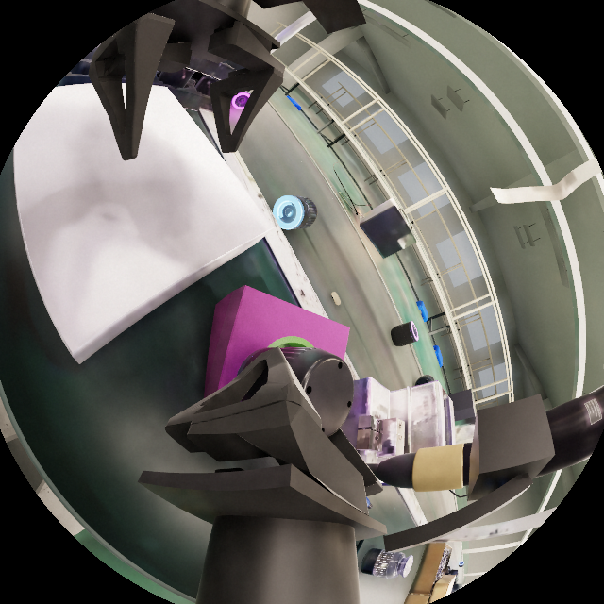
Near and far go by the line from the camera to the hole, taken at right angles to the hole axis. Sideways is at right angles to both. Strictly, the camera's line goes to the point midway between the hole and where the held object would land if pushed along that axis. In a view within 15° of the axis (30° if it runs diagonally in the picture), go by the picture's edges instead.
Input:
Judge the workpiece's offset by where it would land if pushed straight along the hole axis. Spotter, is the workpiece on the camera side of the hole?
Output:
Yes

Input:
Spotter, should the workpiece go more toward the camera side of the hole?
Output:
No

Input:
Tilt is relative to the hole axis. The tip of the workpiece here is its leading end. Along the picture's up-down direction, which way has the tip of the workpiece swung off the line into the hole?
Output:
Downward

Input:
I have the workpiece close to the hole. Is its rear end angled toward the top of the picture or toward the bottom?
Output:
Top

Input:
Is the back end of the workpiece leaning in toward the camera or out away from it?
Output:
away

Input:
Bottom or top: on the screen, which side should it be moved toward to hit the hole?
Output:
top

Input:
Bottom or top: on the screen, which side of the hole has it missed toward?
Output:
bottom

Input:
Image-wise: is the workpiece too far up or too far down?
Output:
Too far down
